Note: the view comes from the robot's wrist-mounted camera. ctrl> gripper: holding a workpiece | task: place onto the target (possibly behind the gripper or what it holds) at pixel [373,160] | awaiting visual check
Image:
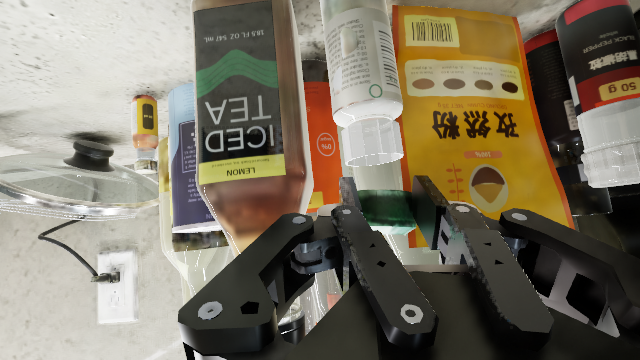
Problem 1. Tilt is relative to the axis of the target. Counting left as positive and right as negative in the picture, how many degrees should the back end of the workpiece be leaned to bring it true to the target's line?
-7°
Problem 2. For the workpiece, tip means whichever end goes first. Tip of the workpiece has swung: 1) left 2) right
2
